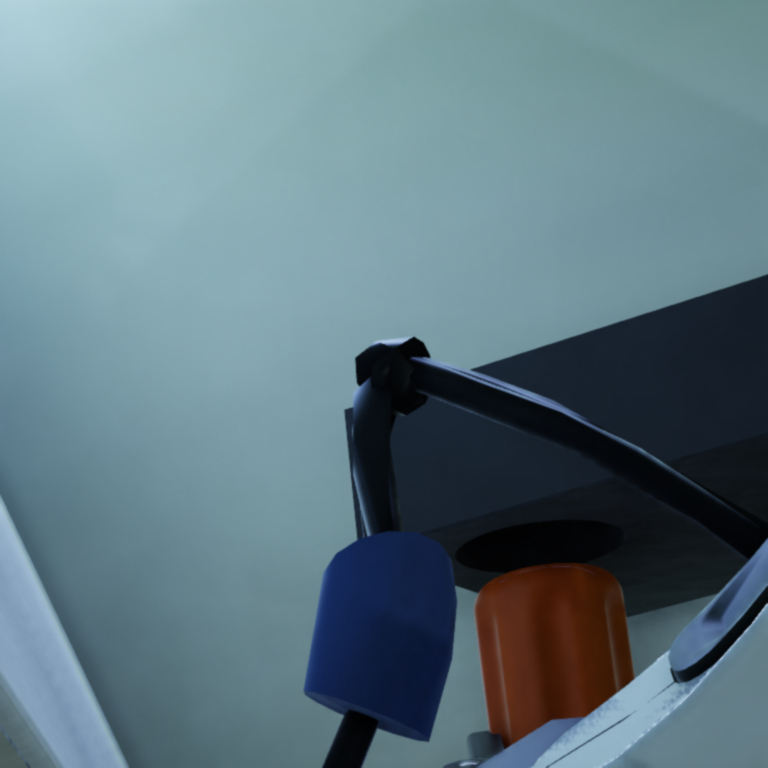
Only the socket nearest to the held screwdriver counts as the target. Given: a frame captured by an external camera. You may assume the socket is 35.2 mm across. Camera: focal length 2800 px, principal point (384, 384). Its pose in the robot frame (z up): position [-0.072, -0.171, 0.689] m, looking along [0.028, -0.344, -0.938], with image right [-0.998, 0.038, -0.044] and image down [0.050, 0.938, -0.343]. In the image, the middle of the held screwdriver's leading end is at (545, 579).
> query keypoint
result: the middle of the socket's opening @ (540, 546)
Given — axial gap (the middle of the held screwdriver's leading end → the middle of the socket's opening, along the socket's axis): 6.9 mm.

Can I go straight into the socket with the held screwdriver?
Yes. It's lined up and straight, so guide it straight in.
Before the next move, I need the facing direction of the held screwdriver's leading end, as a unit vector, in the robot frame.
[0.07, -1.00, 0.00]
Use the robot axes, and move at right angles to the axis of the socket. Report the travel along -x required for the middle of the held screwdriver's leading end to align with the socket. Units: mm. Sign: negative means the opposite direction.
0
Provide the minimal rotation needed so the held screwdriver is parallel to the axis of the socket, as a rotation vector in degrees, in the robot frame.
[0, 0, -1]
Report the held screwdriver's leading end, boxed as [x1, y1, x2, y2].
[477, 558, 612, 600]
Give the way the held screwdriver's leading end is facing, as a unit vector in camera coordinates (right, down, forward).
[-0.11, -0.93, 0.35]
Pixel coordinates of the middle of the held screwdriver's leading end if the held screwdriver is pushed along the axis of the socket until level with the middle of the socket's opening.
(541, 547)
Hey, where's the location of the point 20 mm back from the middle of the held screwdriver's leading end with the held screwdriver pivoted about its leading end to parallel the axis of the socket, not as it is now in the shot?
(556, 675)
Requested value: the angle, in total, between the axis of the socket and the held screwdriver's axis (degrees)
1 degree
